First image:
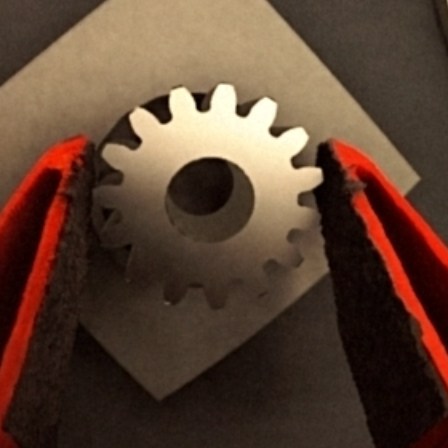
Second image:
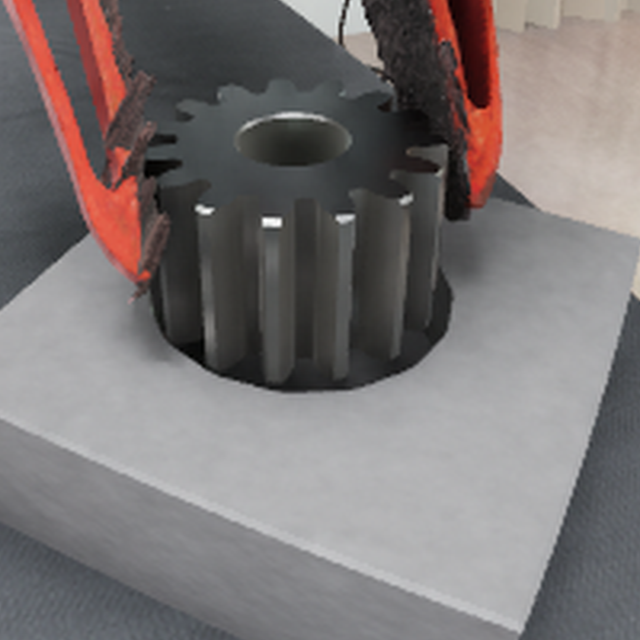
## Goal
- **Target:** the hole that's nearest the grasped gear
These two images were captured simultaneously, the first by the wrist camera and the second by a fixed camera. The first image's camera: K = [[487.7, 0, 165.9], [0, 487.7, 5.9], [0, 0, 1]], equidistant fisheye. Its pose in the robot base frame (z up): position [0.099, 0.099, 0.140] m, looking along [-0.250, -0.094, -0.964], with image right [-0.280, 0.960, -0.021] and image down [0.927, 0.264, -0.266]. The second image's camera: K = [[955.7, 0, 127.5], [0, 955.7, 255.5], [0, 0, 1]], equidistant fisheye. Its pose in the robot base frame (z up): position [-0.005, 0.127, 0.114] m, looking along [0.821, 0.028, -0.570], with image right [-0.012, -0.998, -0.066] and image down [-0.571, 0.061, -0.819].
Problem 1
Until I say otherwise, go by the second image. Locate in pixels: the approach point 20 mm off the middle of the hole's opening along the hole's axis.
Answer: (306, 174)

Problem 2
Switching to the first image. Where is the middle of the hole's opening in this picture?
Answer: (188, 192)

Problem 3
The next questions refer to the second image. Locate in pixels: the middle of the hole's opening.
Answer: (301, 288)

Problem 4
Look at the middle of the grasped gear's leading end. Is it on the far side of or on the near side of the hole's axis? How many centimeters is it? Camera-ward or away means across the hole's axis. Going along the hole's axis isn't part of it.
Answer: near side, 0.33 cm

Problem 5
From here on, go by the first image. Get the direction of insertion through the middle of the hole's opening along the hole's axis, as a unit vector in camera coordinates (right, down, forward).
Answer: [0.02, 0.27, 0.96]

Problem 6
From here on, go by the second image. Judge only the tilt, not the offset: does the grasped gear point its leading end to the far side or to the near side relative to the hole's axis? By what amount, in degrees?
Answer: near side, 1°

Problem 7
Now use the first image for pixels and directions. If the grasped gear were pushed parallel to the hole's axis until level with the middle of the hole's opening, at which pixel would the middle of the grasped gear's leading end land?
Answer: (199, 182)

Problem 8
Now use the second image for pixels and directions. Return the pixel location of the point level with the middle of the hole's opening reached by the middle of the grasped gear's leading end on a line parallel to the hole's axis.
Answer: (293, 300)

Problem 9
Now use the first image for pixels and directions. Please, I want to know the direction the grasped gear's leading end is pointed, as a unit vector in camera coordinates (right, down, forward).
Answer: [0.00, 0.24, 0.97]

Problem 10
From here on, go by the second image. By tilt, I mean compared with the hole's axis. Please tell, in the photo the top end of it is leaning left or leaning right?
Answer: left

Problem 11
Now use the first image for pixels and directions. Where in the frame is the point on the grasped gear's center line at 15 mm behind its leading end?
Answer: (205, 192)

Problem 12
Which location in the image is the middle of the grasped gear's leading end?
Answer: (200, 183)

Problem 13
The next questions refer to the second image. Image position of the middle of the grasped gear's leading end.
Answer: (293, 290)

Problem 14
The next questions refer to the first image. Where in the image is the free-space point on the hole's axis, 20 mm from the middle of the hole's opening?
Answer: (191, 204)

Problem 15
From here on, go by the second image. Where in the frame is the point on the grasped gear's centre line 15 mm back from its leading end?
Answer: (293, 204)

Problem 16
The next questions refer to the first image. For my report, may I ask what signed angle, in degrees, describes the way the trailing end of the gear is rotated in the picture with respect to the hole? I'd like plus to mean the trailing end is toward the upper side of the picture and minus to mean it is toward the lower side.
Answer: -2°

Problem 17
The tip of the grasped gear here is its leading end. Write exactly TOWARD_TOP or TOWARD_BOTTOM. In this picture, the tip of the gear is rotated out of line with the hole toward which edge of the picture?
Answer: TOWARD_TOP
